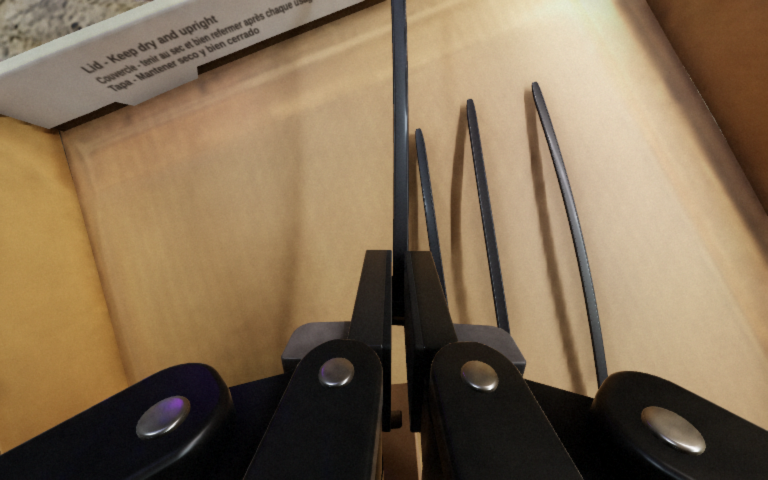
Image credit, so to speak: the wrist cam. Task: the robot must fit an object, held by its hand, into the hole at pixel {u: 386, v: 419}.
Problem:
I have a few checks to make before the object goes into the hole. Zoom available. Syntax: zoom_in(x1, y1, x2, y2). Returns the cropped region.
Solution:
zoom_in(210, 170, 520, 480)
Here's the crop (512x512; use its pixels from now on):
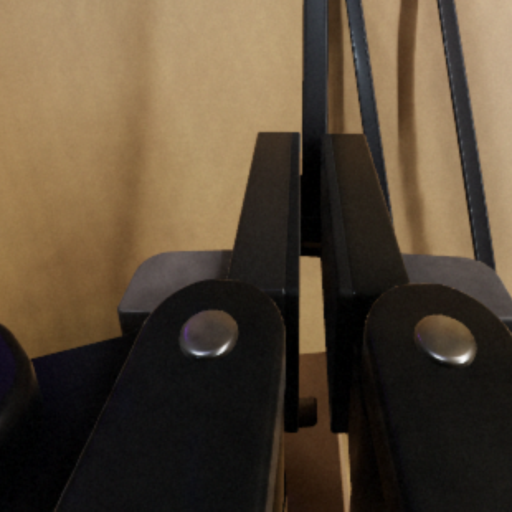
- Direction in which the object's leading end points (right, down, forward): [0.02, 1.00, -0.04]
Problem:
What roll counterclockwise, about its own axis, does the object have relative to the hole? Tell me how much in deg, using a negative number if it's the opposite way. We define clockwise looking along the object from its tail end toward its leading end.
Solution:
-10.2
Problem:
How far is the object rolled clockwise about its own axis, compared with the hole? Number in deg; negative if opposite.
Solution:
10.2
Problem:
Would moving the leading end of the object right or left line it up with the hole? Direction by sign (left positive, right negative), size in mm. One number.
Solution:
7
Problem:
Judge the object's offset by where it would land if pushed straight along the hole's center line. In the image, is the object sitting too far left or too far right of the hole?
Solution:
Right
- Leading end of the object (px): [312, 254]
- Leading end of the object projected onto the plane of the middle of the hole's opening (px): [331, 406]
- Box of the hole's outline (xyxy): [265, 396, 317, 430]
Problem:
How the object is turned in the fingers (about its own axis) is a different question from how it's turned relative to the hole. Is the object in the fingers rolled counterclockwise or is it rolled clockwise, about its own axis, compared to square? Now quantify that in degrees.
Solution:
11.7 degrees clockwise
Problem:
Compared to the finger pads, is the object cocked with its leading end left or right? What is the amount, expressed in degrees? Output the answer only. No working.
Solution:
1.7 degrees right
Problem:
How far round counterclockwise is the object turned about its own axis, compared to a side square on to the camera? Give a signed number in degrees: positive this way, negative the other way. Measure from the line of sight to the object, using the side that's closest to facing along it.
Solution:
-10.4
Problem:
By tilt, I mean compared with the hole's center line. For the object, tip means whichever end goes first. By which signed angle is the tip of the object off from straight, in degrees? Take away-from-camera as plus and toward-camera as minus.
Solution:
-8.3°
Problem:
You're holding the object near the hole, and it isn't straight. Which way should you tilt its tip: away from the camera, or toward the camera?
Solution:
away
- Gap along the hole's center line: 29 mm
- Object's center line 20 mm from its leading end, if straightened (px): [299, 143]
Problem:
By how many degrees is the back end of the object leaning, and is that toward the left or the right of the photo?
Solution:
6.2°, toward the right.
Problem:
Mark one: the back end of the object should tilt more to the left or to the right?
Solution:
left
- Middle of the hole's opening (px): [292, 412]
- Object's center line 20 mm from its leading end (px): [310, 140]
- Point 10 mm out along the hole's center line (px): [285, 361]
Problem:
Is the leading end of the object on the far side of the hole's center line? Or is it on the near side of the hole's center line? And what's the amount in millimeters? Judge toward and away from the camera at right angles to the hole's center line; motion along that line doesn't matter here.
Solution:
0 mm
